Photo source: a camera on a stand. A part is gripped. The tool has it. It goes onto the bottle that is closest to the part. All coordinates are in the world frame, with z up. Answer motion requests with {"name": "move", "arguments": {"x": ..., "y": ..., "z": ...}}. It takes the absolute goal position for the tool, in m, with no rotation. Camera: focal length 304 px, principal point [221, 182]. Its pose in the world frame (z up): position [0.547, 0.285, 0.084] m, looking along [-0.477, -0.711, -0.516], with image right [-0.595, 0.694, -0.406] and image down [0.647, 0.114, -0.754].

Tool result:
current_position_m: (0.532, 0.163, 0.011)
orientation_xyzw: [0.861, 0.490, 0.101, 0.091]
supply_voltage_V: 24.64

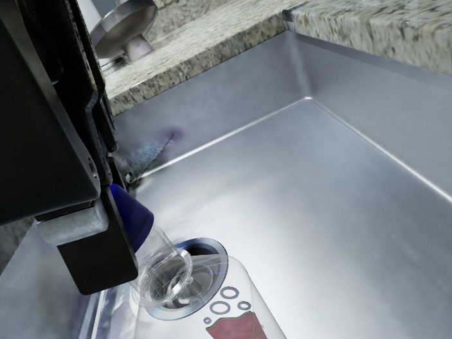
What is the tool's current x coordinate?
0.532
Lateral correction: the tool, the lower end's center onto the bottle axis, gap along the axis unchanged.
{"name": "move", "arguments": {"x": 0.531, "y": 0.165, "z": 0.011}}
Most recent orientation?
[0.861, 0.490, 0.101, 0.091]
